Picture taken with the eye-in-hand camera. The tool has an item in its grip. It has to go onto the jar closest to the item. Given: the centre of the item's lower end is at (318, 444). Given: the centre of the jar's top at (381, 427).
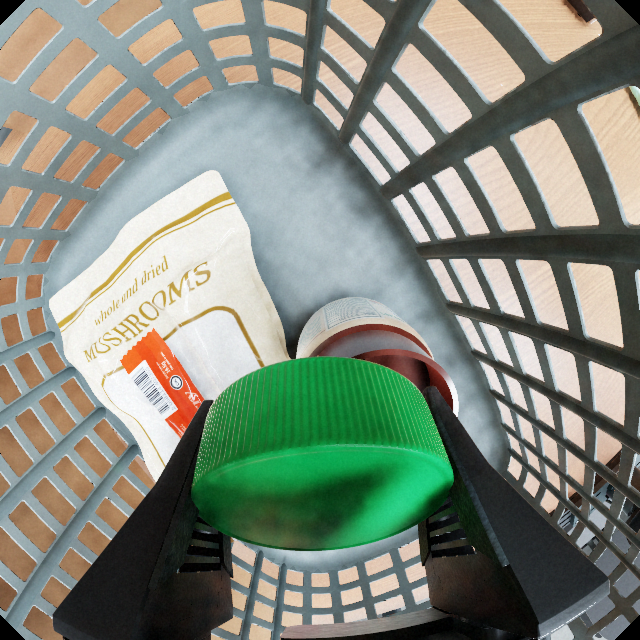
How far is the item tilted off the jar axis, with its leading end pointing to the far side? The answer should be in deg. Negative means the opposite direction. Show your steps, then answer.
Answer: If it were straight, the item would be seen about 37° from end-on
It's seen about 54° from end-on
Its tail end leans 54 - 37 = 17° to the far side, so its leading end points to the near side
Answer: -17
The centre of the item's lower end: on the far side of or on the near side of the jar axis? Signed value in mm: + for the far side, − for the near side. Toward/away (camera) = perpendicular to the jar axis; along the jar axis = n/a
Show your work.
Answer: Leading end at (318, 444), jar at (381, 427)
Gap along the axis ≈ 12.3 mm
Pushed straight on, it lands at (317, 422)
Its miss has a component of 19.6 px to the near side
Scale that way ≈ 2.37 px/mm
Offset = 19.6 / 2.37 = 8.3 mm
Answer: -8.3
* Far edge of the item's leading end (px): (338, 491)
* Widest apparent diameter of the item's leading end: 222 px
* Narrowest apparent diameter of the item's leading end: 137 px
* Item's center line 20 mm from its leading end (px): (323, 503)
